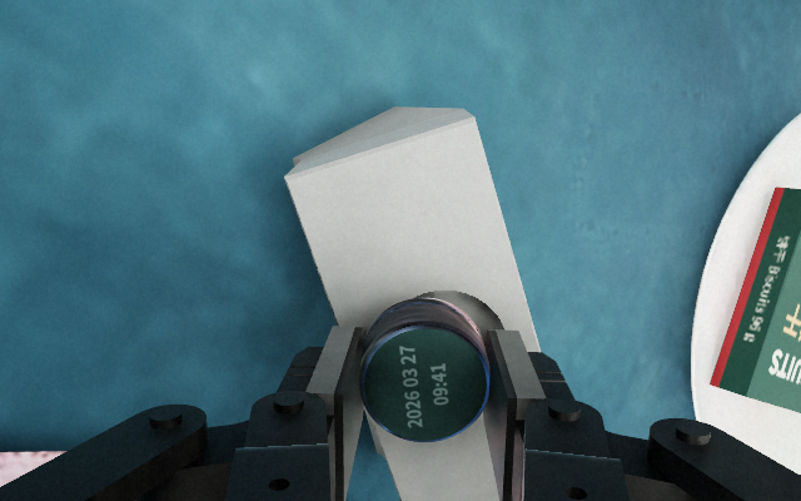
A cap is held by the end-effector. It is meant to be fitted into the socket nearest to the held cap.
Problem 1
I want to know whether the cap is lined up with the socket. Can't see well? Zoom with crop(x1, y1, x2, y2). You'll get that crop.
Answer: crop(290, 231, 560, 501)
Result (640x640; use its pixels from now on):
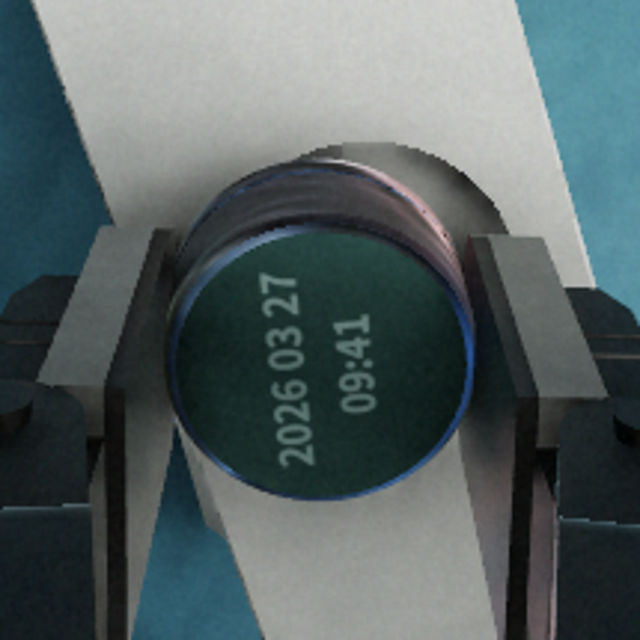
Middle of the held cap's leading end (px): [316, 295]
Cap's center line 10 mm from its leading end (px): [319, 340]
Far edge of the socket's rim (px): [380, 422]
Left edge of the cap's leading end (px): [171, 310]
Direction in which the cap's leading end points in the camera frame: [0.00, -0.27, 0.96]
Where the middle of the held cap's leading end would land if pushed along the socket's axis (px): [315, 290]
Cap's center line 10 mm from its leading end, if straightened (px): [319, 339]

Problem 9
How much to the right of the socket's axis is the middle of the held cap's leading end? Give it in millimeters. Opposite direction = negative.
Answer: -4.9
